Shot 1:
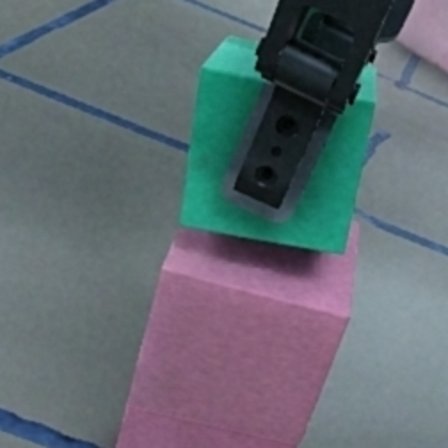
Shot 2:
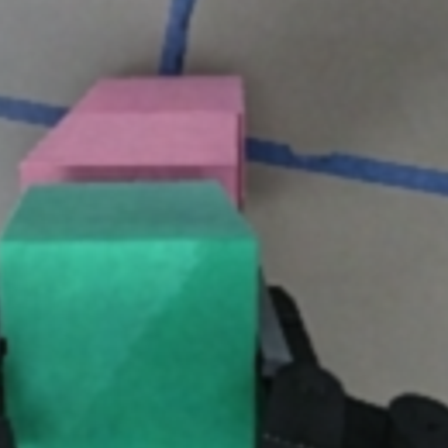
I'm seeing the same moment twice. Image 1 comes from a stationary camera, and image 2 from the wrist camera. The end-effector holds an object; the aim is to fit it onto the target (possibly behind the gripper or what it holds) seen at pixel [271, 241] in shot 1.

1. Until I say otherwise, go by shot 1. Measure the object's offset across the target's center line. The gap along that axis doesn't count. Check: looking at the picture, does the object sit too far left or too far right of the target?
Too far left

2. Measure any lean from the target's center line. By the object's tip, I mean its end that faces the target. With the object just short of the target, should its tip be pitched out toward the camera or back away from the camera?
Back away from the camera

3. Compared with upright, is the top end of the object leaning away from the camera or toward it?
away

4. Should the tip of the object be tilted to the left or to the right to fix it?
The tip should be tilted to the left.

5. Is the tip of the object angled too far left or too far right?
Too far right
